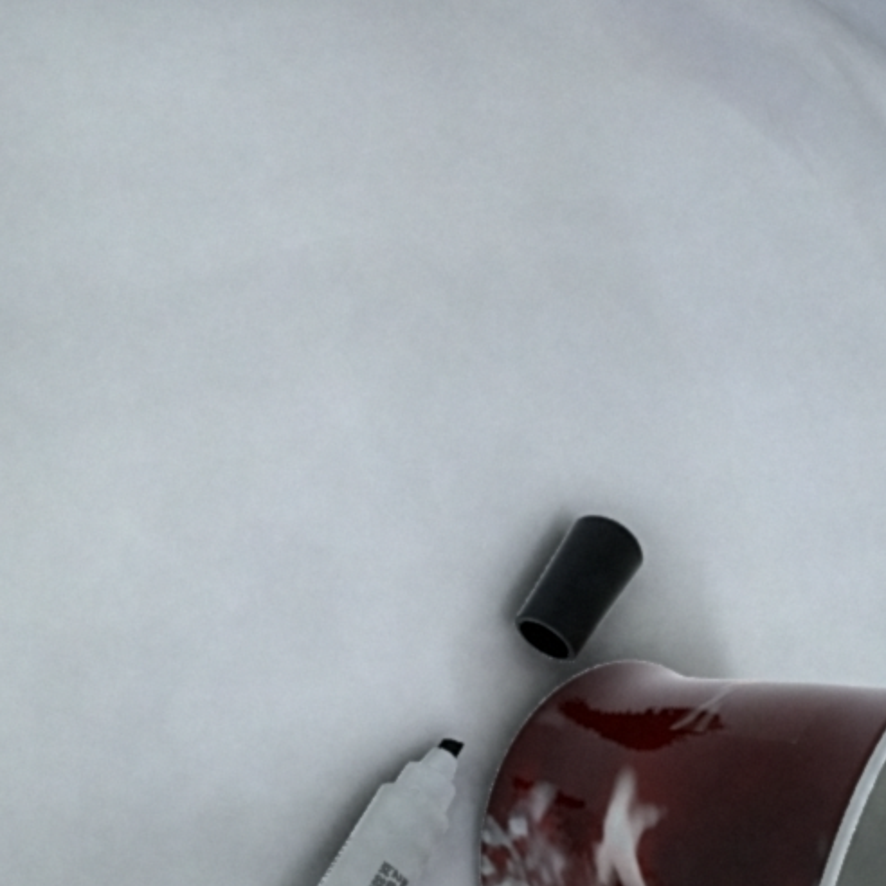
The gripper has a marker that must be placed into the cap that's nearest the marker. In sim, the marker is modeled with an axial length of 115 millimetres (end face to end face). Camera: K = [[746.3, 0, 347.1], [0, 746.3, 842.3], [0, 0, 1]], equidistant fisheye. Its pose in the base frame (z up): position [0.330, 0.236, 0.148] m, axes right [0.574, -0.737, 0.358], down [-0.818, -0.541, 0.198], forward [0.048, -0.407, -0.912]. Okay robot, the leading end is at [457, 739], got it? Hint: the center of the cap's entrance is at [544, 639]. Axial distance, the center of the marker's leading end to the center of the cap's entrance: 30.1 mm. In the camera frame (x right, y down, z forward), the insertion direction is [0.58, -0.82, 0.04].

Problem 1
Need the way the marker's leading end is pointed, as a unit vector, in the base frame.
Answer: [0.96, -0.06, -0.26]

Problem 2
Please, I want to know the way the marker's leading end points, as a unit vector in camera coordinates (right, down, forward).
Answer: [0.51, -0.80, 0.31]

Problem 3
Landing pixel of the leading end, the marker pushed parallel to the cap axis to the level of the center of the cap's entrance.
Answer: [527, 637]

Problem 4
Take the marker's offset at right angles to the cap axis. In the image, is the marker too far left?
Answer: Yes

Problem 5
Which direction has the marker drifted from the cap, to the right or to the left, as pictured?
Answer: It has drifted to the left.

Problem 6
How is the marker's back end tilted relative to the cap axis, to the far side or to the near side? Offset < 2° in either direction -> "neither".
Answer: Near side

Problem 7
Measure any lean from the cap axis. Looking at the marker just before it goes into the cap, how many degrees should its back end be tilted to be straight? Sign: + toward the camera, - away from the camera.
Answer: -15°

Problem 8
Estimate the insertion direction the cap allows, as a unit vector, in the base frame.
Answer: [1.00, 0.00, 0.00]

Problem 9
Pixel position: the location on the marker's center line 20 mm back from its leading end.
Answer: [414, 810]

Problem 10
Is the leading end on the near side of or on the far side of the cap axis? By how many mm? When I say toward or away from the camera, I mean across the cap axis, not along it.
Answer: 4.4 mm to the far side

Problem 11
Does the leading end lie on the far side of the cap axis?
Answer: Yes

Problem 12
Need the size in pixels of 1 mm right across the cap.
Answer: 4.4
